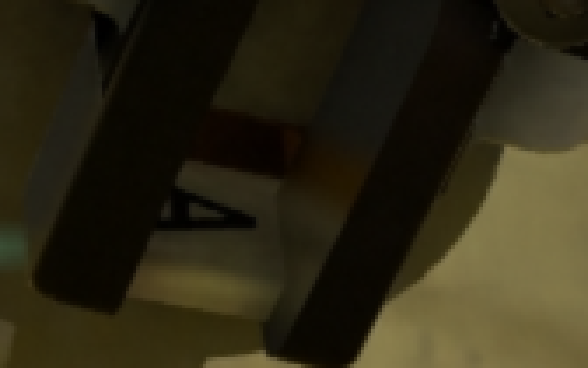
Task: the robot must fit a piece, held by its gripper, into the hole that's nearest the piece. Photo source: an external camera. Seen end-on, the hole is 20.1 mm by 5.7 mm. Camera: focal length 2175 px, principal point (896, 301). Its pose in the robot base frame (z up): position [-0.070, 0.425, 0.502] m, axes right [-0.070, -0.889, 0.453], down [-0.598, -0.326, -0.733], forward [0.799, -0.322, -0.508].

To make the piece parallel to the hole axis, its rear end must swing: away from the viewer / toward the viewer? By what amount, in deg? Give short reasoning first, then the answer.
If it were straight, the piece would be seen about 38° from end-on
It's seen about 32° from end-on
Its rear end leans 38 - 32 = 6° toward the viewer, so its leading end points away from the viewer
So: 6 degrees away
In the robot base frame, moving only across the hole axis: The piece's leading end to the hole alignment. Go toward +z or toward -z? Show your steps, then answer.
Move to the right ≈ 0.7 mm, along [0.21, -0.92, 0.32]
Move away from the viewer ≈ -3.0 mm, along [0.07, -0.31, -0.95]
z: 0.7 × 0.32 + -3.0 × -0.95 = 3.1 mm
So: +z
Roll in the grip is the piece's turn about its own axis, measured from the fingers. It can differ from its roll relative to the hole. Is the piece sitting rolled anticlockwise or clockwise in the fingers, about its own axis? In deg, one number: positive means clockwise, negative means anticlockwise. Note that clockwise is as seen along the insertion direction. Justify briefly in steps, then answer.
Across its leading end, its midline runs from (87, 155) to (287, 197)
Square in the fingers, that would run from (90, 146) to (283, 205)
So it's rolled about 6° anticlockwise
So: -6
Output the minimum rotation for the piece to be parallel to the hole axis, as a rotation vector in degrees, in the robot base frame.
[1, -6, 2]
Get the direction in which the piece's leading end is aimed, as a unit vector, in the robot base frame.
[0.97, 0.20, -0.10]
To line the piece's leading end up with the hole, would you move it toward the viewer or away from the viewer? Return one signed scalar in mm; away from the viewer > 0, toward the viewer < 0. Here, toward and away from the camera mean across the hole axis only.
-3.0
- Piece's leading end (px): (189, 176)
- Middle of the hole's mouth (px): (193, 132)
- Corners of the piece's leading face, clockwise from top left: (93, 134), (293, 177), (280, 216), (81, 175)
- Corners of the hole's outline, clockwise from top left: (94, 85), (304, 132), (286, 176), (78, 131)
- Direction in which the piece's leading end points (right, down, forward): [-0.29, -0.57, 0.77]
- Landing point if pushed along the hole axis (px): (188, 157)
